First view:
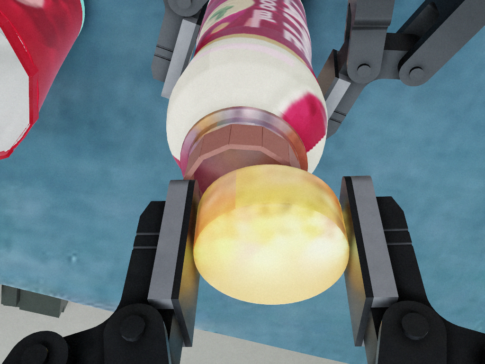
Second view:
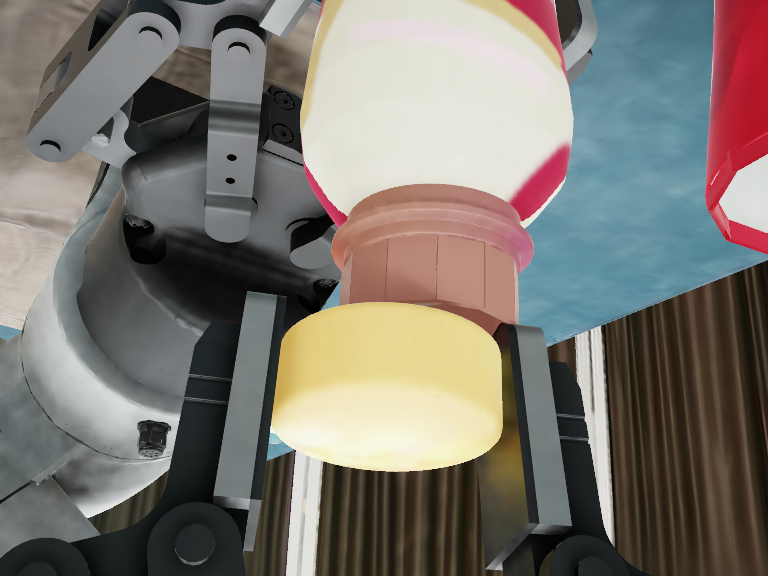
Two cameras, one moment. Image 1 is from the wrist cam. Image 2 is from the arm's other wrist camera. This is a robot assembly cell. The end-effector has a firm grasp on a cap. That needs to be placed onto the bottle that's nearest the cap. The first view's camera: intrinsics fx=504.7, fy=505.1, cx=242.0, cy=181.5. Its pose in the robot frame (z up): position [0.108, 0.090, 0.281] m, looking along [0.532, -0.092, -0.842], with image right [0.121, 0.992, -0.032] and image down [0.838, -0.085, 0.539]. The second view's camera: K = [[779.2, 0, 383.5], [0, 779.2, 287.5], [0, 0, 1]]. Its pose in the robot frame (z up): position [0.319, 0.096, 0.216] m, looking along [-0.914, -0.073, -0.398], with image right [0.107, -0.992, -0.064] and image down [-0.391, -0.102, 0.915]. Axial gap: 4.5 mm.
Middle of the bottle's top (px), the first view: [241, 196]
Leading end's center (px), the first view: [268, 216]
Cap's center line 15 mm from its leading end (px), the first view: [269, 257]
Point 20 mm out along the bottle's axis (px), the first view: [239, 243]
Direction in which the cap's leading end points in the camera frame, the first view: [0.03, -0.64, 0.77]
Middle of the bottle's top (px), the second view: [427, 335]
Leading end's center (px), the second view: [391, 348]
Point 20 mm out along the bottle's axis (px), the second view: [423, 443]
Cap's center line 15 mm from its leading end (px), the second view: [388, 429]
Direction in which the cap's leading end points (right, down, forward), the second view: [0.04, -0.86, 0.51]
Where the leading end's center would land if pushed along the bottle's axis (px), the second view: [393, 324]
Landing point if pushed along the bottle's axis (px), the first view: [268, 206]
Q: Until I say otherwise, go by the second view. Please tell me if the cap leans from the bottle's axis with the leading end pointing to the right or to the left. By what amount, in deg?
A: Left, 1 degree
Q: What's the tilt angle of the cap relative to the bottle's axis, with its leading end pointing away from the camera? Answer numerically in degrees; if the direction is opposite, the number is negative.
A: 7
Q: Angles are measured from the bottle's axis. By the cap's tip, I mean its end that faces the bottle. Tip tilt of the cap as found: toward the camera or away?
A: As found, the tip is tilted 7° away from the camera.
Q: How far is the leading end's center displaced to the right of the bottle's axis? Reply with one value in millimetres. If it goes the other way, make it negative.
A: -6
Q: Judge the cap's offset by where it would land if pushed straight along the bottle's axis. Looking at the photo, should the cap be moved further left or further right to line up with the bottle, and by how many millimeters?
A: Further right, 6 mm
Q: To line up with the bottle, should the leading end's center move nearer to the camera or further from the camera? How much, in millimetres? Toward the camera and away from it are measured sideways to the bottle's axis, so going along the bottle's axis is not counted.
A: Further, 5 mm
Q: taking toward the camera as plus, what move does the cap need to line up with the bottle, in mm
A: -5 mm
